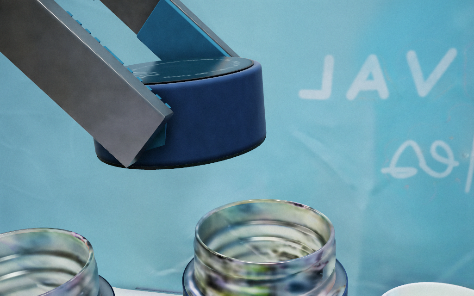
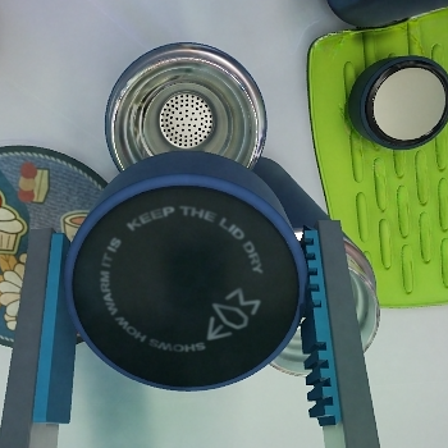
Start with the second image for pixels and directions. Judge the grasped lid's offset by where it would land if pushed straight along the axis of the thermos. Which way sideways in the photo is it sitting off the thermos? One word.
right
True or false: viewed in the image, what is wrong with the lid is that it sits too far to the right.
True
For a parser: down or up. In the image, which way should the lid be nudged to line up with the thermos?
up
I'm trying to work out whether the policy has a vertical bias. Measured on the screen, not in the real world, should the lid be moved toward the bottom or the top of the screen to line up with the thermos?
Top
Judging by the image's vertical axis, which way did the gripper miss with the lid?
Down
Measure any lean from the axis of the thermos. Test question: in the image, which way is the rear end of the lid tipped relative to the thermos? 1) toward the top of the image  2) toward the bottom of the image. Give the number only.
2
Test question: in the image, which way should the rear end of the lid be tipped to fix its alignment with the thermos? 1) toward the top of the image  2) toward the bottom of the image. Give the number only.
1
